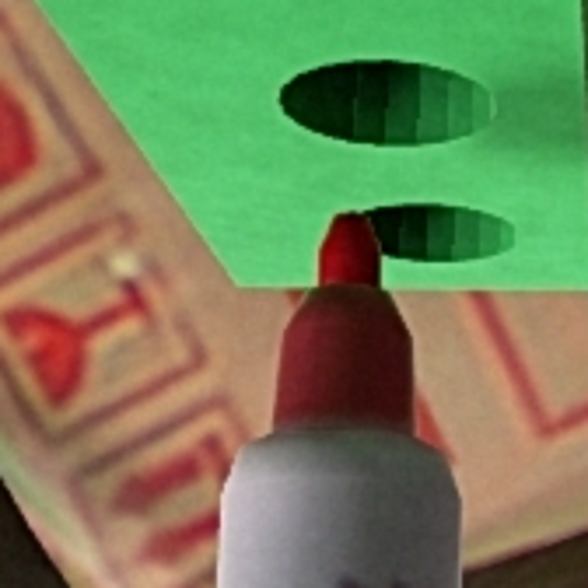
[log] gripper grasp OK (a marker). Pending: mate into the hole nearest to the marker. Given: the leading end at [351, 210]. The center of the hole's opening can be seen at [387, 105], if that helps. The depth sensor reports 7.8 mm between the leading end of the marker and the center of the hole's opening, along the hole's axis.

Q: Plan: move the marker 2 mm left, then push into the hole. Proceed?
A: Not yet. That move goes the wrong way. Move the marker 2 mm right. Then push it straight in.
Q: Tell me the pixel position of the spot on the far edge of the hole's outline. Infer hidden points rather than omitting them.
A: [383, 146]
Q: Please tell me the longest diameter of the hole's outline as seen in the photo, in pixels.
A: 218 px
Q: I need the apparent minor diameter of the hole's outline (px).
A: 86 px
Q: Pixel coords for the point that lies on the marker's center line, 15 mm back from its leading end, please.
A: [344, 424]
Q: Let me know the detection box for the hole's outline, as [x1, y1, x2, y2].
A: [278, 59, 496, 146]
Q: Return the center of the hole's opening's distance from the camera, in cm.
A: 12.7 cm
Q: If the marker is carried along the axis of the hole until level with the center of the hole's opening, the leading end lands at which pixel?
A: [357, 104]
